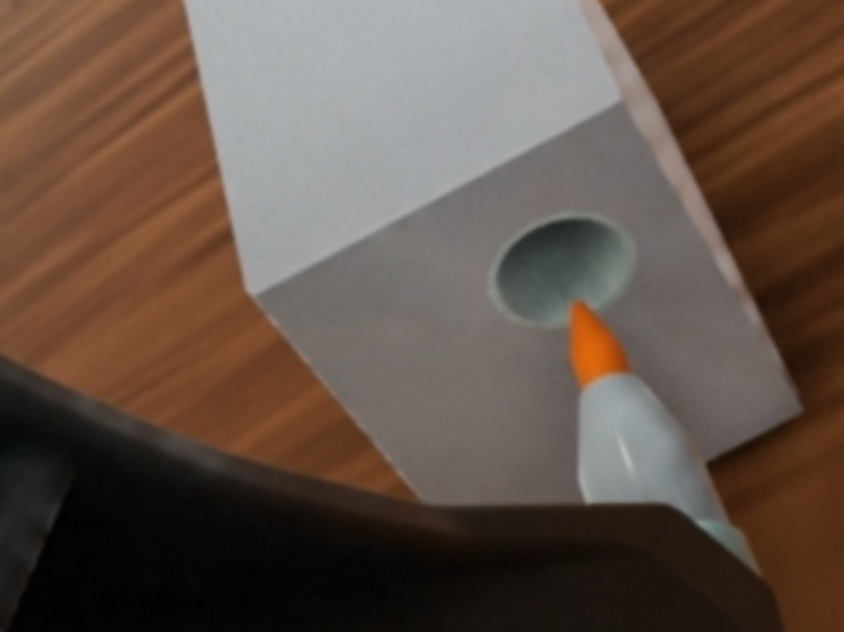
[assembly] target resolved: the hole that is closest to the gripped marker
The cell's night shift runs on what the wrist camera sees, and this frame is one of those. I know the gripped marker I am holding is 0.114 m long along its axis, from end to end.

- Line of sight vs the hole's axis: 46 degrees
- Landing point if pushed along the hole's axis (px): (569,282)
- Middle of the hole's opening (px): (562,271)

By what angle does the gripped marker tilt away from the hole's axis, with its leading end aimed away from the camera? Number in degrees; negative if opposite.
-12

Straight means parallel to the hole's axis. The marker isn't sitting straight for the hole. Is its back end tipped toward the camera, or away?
Away

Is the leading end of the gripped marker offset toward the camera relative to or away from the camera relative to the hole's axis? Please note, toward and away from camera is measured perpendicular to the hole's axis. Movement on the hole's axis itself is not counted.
Away
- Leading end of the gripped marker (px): (576,300)
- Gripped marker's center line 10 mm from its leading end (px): (612,397)
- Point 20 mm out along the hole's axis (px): (628,439)
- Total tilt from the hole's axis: 12 degrees
